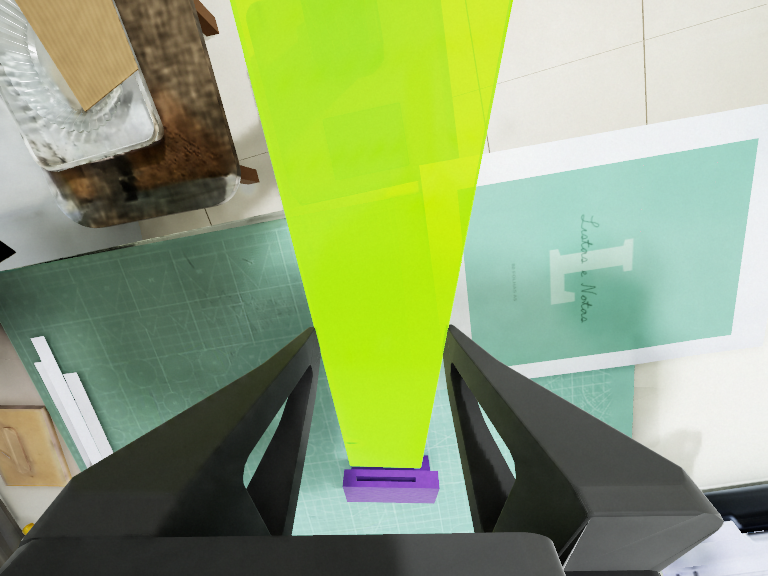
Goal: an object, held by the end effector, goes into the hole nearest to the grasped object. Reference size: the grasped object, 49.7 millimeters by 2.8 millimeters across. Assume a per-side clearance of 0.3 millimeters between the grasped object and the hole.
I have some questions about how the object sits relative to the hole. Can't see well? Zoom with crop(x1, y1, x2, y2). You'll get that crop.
crop(270, 310, 500, 540)
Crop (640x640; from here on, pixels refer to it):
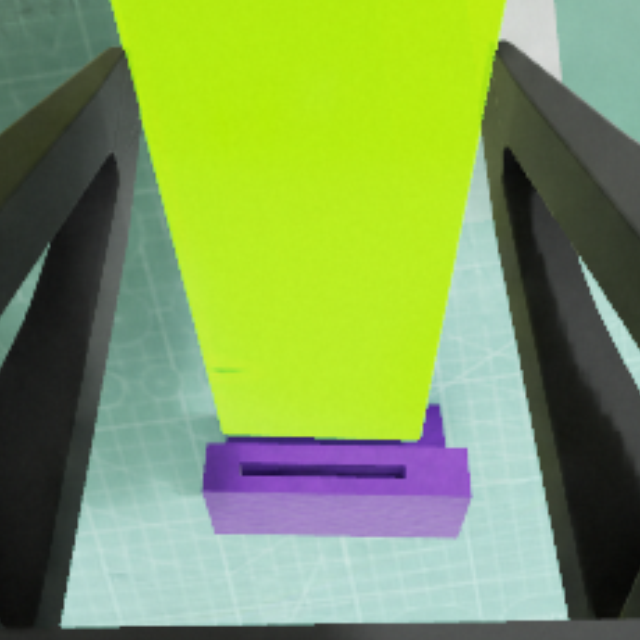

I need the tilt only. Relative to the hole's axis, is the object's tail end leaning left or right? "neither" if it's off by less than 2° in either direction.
neither

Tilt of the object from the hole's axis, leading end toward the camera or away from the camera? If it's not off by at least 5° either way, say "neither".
neither

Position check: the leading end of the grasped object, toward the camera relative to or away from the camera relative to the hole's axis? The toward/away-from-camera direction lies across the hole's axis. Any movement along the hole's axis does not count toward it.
Toward

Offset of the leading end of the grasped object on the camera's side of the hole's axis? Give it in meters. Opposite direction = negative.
0.0074

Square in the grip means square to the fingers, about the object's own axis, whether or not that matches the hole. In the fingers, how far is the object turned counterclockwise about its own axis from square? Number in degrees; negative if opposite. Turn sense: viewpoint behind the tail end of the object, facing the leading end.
-2
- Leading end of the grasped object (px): (321, 431)
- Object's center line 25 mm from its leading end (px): (319, 394)
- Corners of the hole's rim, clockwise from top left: (239, 462), (405, 465), (405, 478), (238, 475)
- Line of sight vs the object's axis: 18°
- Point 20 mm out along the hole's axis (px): (321, 447)

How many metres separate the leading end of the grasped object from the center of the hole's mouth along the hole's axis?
Can't tell exactly from this far: probably 0.0480 to 0.0790 m. A closer look would settle it.
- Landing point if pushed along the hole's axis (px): (322, 499)
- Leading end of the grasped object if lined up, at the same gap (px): (320, 400)
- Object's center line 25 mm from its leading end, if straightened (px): (320, 392)
